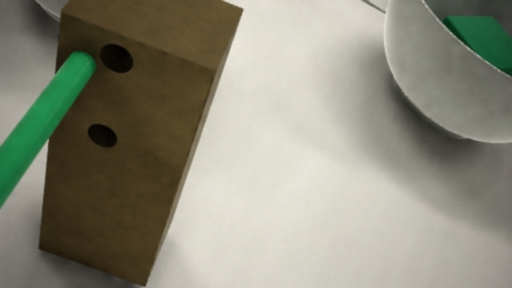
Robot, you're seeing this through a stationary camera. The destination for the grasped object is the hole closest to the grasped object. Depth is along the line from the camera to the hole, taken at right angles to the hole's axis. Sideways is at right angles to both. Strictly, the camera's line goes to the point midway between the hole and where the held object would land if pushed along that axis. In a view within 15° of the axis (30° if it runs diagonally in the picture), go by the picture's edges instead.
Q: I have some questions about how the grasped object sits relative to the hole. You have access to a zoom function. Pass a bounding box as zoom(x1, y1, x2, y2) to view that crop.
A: zoom(30, 20, 160, 150)
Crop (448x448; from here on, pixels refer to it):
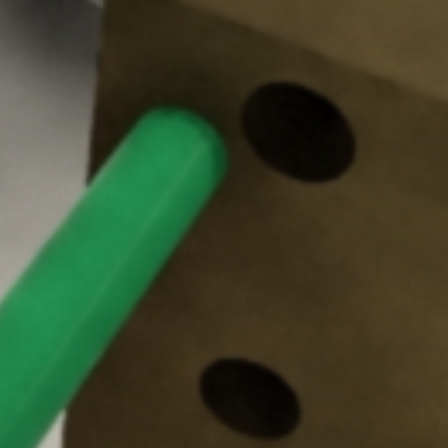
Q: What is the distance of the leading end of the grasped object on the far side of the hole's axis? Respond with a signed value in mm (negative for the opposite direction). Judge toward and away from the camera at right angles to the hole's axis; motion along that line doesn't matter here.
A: 5.9
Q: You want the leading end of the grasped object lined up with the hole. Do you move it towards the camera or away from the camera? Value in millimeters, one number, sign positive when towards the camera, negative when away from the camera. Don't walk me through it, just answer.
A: 5.9
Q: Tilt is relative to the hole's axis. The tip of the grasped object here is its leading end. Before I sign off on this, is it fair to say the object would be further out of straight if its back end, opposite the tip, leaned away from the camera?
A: No
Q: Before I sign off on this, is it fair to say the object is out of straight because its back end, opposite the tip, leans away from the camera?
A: No
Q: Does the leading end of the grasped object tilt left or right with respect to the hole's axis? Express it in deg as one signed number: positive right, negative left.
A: -1
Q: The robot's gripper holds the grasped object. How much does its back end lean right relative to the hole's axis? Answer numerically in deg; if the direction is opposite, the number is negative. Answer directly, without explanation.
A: 1
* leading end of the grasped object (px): (180, 150)
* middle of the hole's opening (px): (298, 133)
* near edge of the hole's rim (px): (325, 96)
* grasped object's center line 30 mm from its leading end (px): (31, 360)
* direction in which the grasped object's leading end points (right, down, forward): [0.13, -0.60, 0.79]
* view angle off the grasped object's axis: 38°
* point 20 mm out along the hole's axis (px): (201, 278)
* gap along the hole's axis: 3.4 mm
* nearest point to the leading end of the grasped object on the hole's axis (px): (282, 156)
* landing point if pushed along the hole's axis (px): (196, 128)
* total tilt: 6°
